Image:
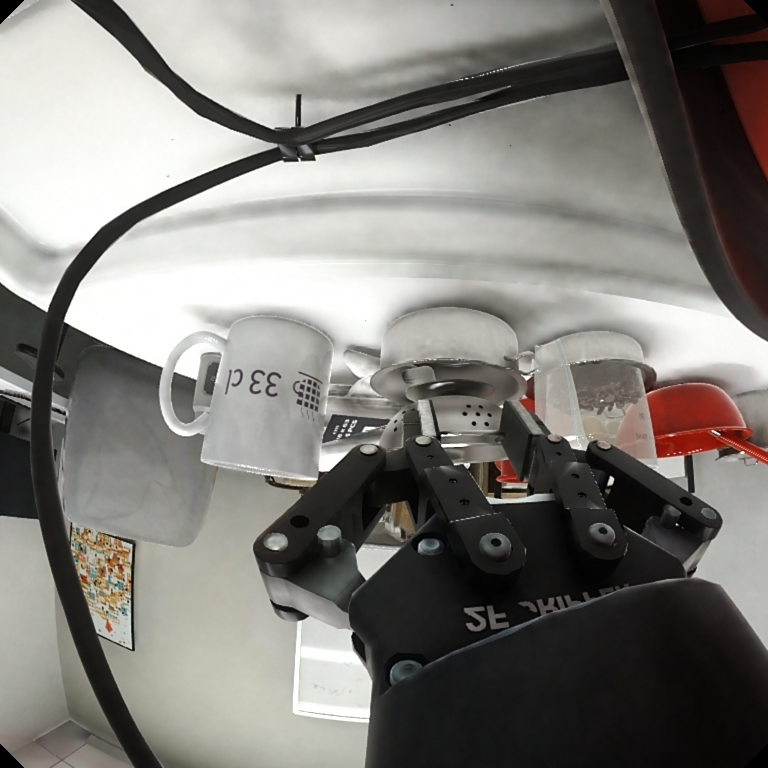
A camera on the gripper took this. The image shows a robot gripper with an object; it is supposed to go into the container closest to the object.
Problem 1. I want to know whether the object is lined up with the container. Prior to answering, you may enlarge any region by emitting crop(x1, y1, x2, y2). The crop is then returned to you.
crop(370, 300, 610, 540)
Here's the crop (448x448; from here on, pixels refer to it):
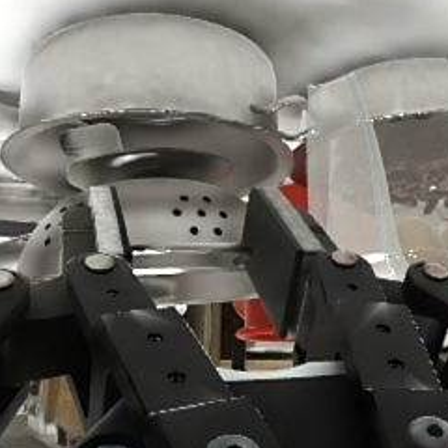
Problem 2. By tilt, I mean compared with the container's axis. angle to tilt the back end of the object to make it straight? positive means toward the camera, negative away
+2°
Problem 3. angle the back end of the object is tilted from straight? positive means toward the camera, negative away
-2°
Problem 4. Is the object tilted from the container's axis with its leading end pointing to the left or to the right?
left
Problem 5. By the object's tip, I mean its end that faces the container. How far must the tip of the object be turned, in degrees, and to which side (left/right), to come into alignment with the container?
3 degrees, right
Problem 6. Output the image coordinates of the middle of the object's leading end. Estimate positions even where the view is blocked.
x=149, y=172
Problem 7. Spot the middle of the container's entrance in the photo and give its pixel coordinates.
x=147, y=168
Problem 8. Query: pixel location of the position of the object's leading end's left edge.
x=66, y=175
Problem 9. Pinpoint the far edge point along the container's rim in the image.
x=146, y=203
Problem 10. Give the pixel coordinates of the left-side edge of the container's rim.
x=16, y=164
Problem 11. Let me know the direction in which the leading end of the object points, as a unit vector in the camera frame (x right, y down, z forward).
[0.02, -0.96, 0.30]
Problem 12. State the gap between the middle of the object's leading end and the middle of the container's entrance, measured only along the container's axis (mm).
2 mm
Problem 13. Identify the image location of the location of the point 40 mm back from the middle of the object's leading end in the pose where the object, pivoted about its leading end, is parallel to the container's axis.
x=144, y=291
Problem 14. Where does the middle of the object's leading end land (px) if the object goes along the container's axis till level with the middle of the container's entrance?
x=149, y=167
